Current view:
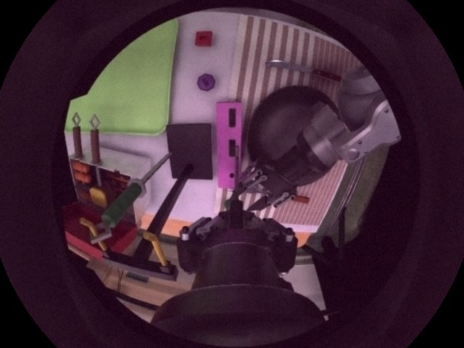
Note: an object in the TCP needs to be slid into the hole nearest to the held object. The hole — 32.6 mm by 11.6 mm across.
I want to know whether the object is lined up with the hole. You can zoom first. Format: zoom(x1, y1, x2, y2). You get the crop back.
zoom(200, 110, 300, 210)
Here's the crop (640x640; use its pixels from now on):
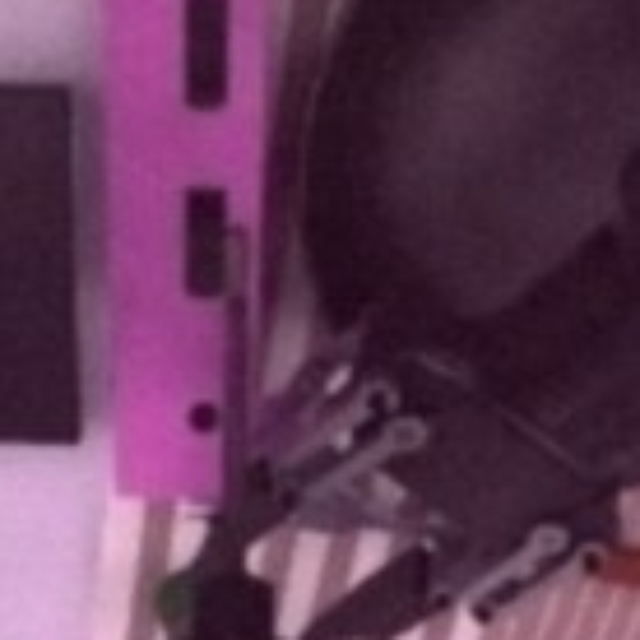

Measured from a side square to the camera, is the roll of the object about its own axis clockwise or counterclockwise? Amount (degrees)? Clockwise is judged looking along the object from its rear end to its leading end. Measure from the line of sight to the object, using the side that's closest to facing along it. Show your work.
Across its leading end, its midline runs from [225, 260] to [248, 261]
Square to the camera, that would run from [225, 260] to [248, 261]
So it's rolled about 0°
Final answer: 0°

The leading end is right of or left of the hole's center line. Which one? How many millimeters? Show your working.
Leading end at [237, 260], hole at [205, 244]
Gap along the axis ≈ 20.7 mm
Pushed straight in, it lands at [237, 237]
Its miss has a component of 31.5 px right
Scale that way ≈ 3.57 px/mm
Offset = 31.5 / 3.57 = 8.8 mm
Final answer: right, 8.8 mm

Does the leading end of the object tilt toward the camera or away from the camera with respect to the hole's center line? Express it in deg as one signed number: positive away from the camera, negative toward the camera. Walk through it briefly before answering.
Leading end at [237, 260]
50 mm back along its center line: [235, 414]
If it were straight, that would be at [237, 332]
The difference has a component of 92.2 px away from the camera
At about 4.03 px/mm, that's 92.2 / 4.03 = 22.9 mm
Its rear end leans asin(22.9 / 50) = 27° that way, so its leading end points toward the camera
Final answer: -27
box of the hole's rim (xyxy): [184, 187, 226, 298]
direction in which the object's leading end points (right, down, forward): [0.03, -0.80, 0.60]
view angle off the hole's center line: 18°
